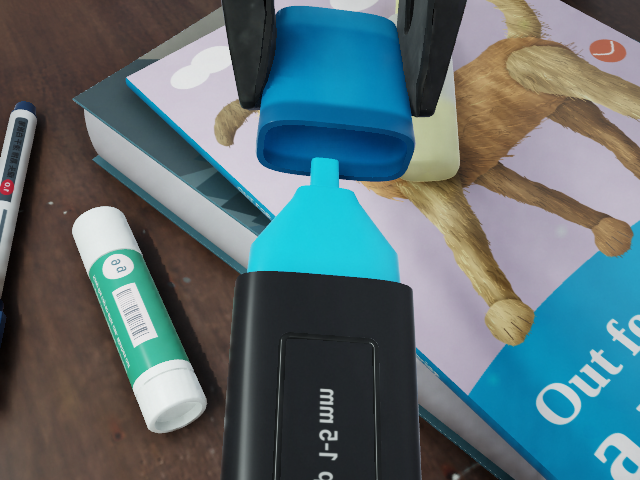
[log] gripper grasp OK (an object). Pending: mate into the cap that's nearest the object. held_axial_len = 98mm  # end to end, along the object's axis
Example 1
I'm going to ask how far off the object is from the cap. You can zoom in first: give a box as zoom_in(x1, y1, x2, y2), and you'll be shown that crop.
zoom_in(230, 40, 530, 340)
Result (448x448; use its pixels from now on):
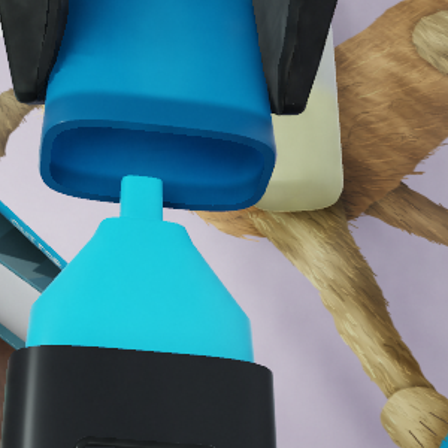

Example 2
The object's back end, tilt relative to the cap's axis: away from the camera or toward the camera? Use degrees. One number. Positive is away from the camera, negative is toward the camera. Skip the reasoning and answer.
+8

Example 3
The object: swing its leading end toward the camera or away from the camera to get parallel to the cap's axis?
Away

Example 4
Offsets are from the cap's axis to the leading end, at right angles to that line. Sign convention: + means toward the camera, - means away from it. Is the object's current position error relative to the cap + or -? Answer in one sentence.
The error is -.

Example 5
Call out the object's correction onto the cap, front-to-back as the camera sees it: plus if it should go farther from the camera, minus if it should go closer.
-1 mm

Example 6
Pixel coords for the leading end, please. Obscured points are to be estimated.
[141, 176]

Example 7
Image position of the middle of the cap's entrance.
[156, 167]

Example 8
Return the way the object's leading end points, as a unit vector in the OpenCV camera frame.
[0.02, -0.88, 0.48]

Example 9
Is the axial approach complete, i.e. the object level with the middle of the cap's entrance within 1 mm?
Yes

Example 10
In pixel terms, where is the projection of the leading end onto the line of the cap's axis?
[156, 172]
